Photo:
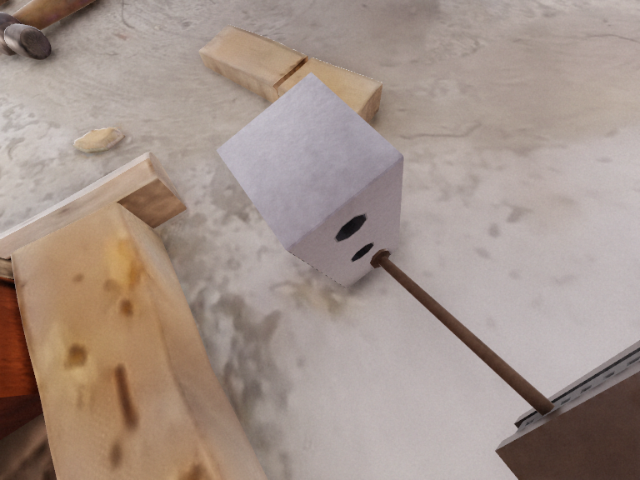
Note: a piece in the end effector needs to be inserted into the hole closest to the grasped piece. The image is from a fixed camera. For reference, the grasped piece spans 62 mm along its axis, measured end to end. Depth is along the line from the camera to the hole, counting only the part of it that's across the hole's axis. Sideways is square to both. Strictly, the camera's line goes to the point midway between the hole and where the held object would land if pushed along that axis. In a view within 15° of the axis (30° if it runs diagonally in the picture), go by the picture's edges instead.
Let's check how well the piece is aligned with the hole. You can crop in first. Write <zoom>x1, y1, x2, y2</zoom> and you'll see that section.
<zoom>320, 190, 480, 350</zoom>
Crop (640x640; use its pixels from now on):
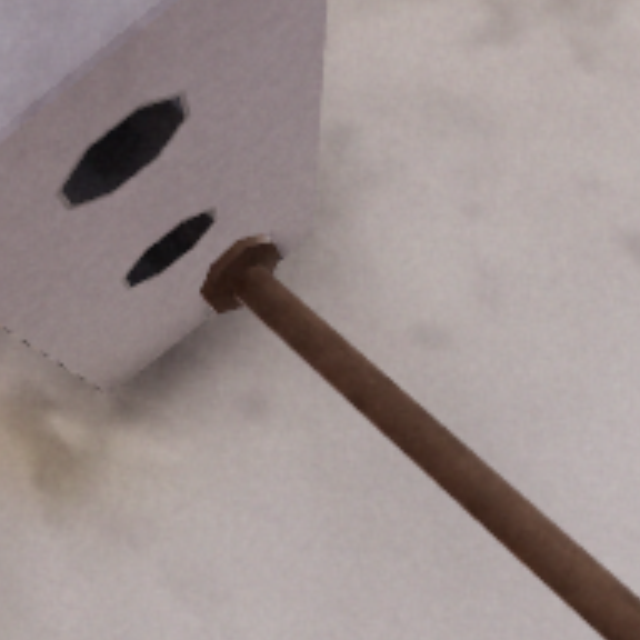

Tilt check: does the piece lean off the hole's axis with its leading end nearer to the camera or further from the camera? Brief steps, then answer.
If it were straight, the piece would be seen about 79° from end-on
It's seen about 62° from end-on
Its rear end leans 79 - 62 = 17° nearer to the camera, so its leading end points further from the camera
Final answer: Further

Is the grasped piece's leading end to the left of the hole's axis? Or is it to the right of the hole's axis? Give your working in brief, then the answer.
Leading end at (236, 270), hole at (124, 152)
Gap along the axis ≈ 12.1 mm
Pushed straight in, it lands at (131, 147)
Its miss has a component of 8.2 px to the right
Scale that way ≈ 13.44 px/mm
Offset = 8.2 / 13.44 = 0.6 mm
Final answer: Right

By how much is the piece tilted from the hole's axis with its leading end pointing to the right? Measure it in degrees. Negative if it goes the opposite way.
-6
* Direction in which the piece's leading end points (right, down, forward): [-0.53, -0.56, 0.63]
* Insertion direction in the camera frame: [-0.57, -0.73, 0.37]
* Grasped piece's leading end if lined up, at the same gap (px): (229, 275)
